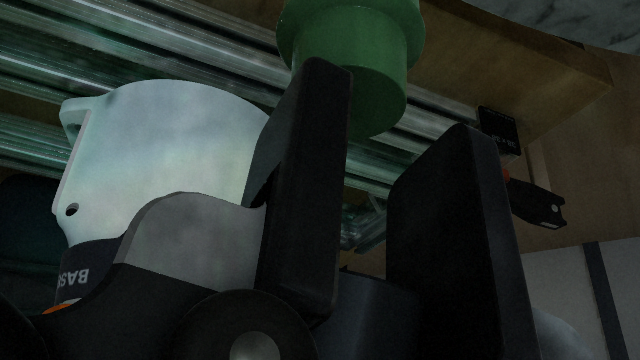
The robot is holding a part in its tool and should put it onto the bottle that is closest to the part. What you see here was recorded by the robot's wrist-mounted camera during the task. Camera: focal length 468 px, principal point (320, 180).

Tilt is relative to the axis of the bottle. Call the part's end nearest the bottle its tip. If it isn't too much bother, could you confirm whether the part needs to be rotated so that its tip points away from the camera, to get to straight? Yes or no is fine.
Yes

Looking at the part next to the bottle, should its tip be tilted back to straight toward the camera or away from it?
Its tip should be tilted back away from the camera.

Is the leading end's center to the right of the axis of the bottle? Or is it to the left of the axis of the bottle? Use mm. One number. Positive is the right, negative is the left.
0.5

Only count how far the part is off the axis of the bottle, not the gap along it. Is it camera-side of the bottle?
No.

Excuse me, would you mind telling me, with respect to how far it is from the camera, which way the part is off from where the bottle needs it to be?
Too far from the camera
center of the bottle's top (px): (347, 107)
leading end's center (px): (345, 282)
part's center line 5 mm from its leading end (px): (337, 318)
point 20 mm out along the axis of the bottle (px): (344, 211)
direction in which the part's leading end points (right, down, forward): [0.23, -0.91, 0.34]

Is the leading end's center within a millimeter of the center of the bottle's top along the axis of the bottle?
no
